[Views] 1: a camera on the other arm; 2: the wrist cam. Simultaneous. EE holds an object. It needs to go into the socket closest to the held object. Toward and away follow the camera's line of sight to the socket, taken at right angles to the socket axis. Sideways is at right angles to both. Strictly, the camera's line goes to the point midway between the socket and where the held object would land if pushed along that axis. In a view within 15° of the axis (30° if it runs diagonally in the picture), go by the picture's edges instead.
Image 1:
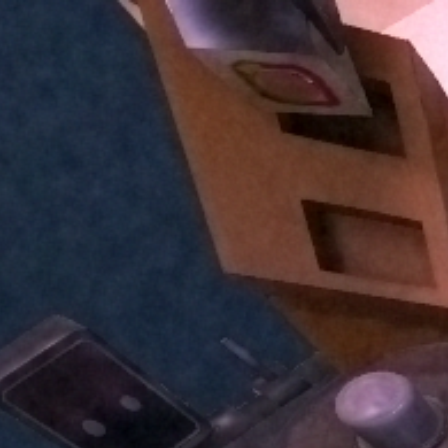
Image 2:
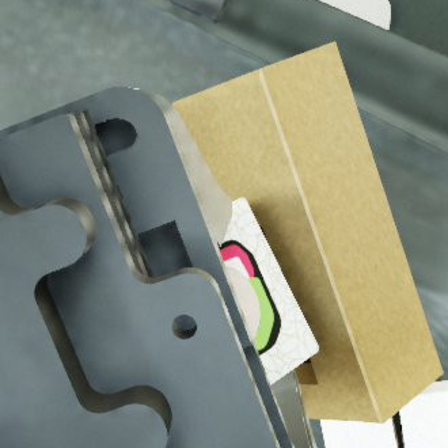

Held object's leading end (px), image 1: (301, 76)
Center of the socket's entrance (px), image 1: (336, 107)
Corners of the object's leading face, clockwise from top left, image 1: (223, 33), (345, 42), (374, 116), (257, 111)
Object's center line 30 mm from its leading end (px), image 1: (248, 21)
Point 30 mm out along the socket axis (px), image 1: (288, 59)
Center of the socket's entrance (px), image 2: (256, 309)
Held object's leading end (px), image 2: (252, 284)
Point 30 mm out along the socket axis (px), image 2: (161, 367)
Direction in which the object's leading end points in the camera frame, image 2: [0.68, -0.39, 0.62]
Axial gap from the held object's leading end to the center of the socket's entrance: 3.3 mm
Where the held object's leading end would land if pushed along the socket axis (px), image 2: (262, 279)
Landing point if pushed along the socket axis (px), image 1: (306, 81)
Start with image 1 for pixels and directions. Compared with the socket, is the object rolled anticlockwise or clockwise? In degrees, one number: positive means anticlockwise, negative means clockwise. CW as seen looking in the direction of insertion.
10.0
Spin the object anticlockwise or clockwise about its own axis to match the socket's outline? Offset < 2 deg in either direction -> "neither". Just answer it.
Clockwise
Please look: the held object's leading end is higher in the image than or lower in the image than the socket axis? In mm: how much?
Higher, 6.2 mm
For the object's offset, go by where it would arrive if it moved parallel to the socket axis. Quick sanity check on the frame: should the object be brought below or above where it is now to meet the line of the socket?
Below
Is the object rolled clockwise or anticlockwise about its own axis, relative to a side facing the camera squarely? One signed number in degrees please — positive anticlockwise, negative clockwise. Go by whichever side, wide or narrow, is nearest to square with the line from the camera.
-33.1
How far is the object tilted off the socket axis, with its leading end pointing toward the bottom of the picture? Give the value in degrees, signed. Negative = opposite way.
1.1
